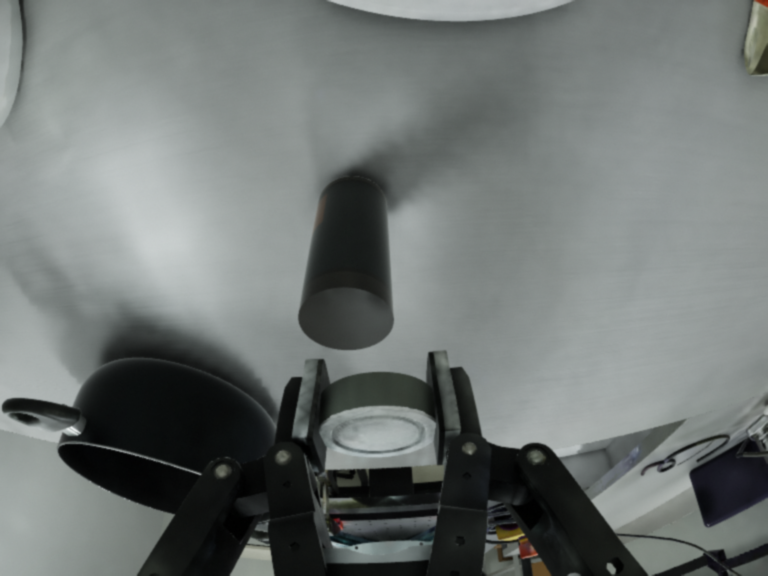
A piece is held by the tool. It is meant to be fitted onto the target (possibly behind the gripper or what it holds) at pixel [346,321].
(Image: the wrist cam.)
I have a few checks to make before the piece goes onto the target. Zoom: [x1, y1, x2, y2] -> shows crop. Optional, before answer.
[220, 190, 530, 500]
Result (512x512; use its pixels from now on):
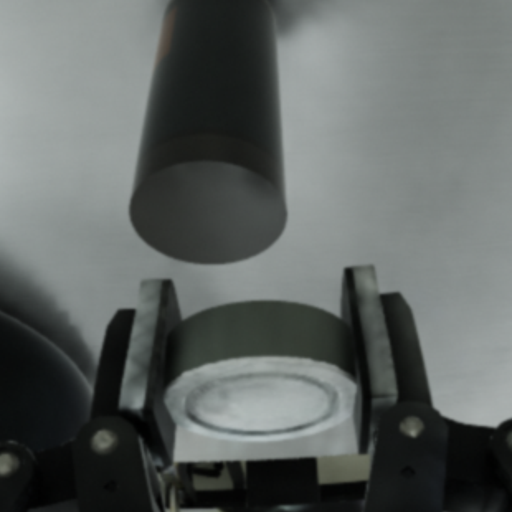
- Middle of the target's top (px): [208, 217]
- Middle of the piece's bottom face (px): [259, 351]
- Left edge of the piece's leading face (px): [164, 351]
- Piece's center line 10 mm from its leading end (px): [261, 394]
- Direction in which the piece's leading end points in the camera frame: [-0.05, -0.71, 0.70]
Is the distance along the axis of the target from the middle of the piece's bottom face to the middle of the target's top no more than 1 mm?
No
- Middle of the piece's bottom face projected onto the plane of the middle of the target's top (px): [256, 208]
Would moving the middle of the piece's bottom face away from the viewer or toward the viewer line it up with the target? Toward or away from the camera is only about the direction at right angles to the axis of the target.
Away
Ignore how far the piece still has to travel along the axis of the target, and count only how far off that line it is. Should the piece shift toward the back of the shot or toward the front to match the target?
Toward the back
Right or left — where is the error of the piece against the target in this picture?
Right
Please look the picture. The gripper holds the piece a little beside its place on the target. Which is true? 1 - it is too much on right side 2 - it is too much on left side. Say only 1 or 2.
1
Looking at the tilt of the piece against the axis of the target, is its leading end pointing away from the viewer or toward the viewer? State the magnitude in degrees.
Toward, 0.4°
